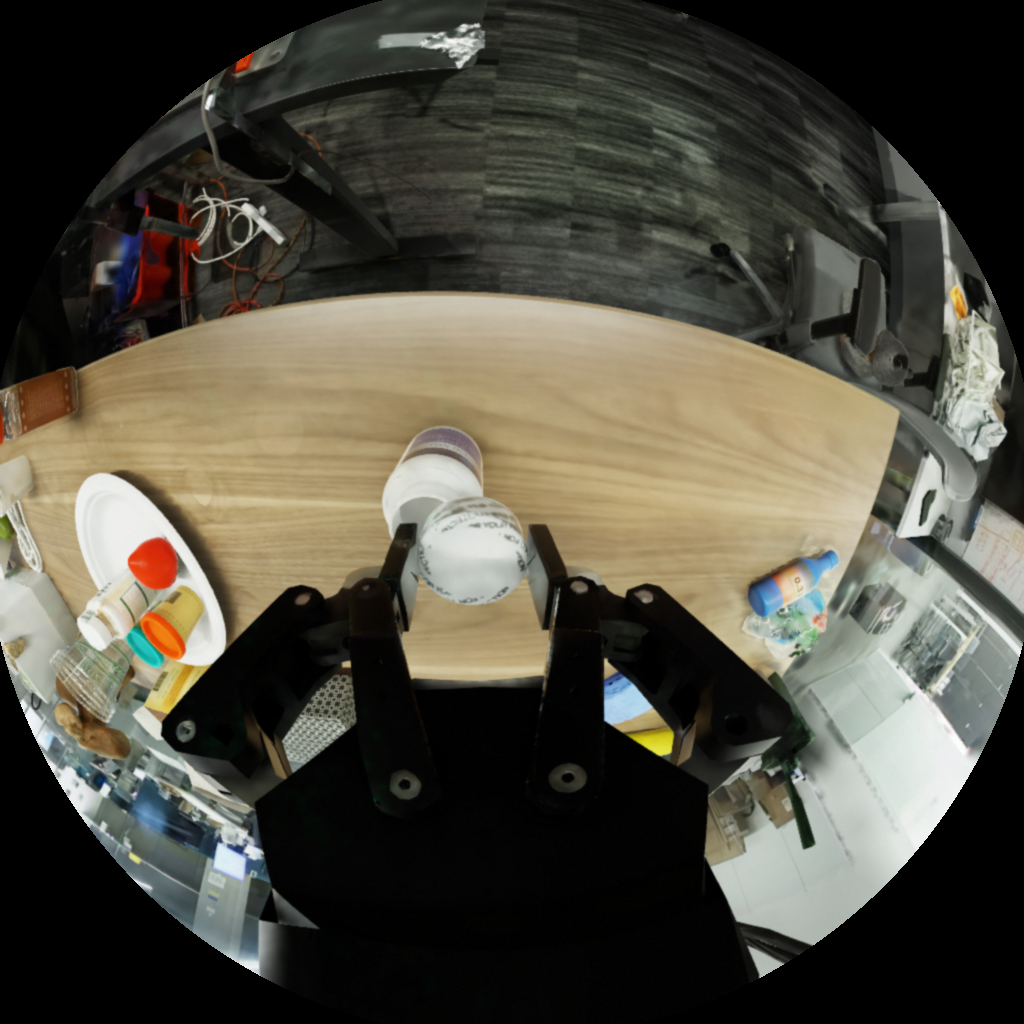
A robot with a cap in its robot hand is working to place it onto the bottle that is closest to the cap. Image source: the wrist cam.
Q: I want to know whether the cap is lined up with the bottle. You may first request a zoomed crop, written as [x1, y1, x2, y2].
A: [370, 400, 650, 680]
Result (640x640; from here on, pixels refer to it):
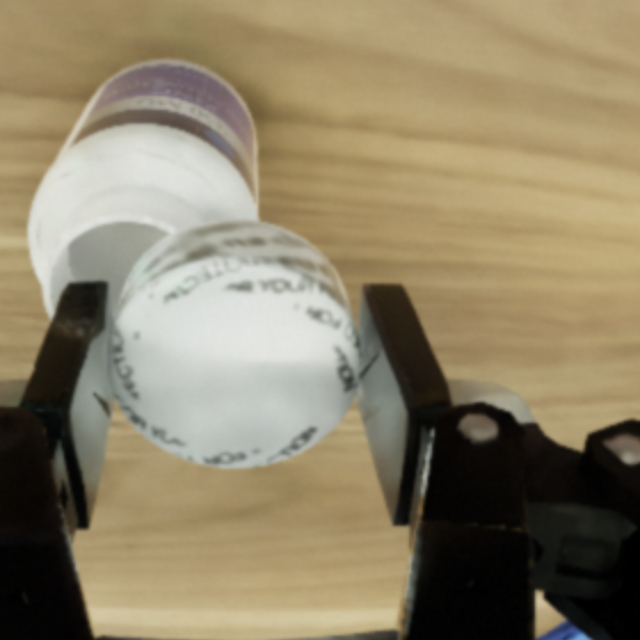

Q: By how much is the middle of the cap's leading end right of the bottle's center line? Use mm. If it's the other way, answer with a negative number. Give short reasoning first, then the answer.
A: Leading end at (234, 318), bottle at (130, 296)
Gap along the axis ≈ 2.9 mm
Pushed straight on, it lands at (234, 310)
Its miss has a component of 105.4 px right
Scale that way ≈ 5.76 px/mm
Offset = 105.4 / 5.76 = 18.3 mm
=> 18.3

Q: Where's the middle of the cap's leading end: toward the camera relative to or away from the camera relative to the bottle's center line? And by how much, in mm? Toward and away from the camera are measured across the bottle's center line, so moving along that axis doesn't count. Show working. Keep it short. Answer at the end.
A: Leading end at (234, 318), bottle at (130, 296)
Gap along the axis ≈ 2.9 mm
Pushed straight on, it lands at (234, 310)
Its miss has a component of 0.8 px away from the camera
Scale that way ≈ 5.01 px/mm
Offset = 0.8 / 5.01 = 0.2 mm
=> away, 0.2 mm
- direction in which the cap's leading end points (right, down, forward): [-0.10, -0.45, 0.89]
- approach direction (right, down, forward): [-0.09, -0.45, 0.89]
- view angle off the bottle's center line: 30°
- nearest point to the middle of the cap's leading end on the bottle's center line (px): (128, 304)
